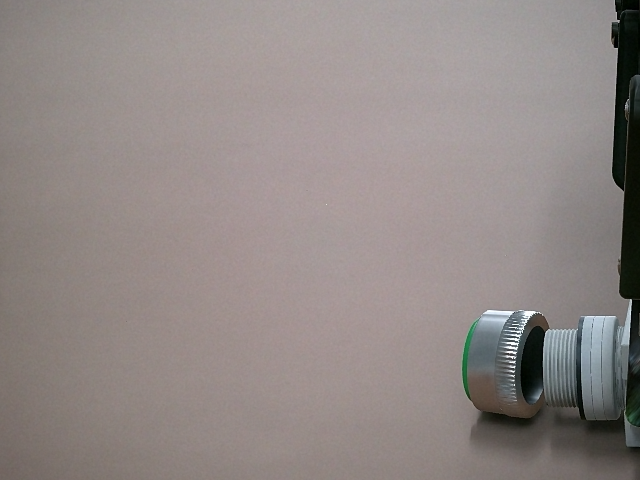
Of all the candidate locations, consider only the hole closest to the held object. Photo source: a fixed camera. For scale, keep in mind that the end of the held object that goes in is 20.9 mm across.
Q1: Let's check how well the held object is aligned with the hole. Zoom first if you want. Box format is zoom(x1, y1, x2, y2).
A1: zoom(470, 270, 640, 440)
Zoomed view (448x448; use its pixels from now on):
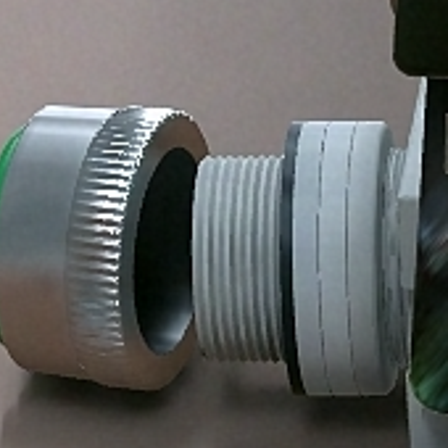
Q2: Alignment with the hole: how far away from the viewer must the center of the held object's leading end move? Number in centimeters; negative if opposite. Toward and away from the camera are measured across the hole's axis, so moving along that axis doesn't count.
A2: 0.17
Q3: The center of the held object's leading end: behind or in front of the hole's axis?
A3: In front
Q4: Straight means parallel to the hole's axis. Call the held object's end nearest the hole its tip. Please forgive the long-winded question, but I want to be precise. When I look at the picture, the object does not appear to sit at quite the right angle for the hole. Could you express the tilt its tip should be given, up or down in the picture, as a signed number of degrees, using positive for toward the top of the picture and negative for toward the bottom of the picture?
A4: +6.2°
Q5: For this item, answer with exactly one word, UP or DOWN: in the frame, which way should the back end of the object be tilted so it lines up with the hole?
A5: DOWN
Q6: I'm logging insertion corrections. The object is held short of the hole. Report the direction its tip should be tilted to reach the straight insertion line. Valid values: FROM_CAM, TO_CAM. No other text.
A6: FROM_CAM
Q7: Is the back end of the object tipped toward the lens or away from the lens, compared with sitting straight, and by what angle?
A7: Away from the lens, 12.2°
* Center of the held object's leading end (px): (204, 259)
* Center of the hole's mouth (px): (170, 250)
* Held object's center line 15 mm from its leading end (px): (353, 258)
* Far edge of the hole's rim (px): (205, 254)
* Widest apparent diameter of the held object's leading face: 206 px
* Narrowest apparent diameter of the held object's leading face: 26 px
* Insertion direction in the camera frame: [-0.90, -0.07, 0.42]
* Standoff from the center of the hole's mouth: 0.44 cm
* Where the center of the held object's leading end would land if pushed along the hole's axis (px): (164, 255)
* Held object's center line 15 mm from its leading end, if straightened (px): (345, 274)
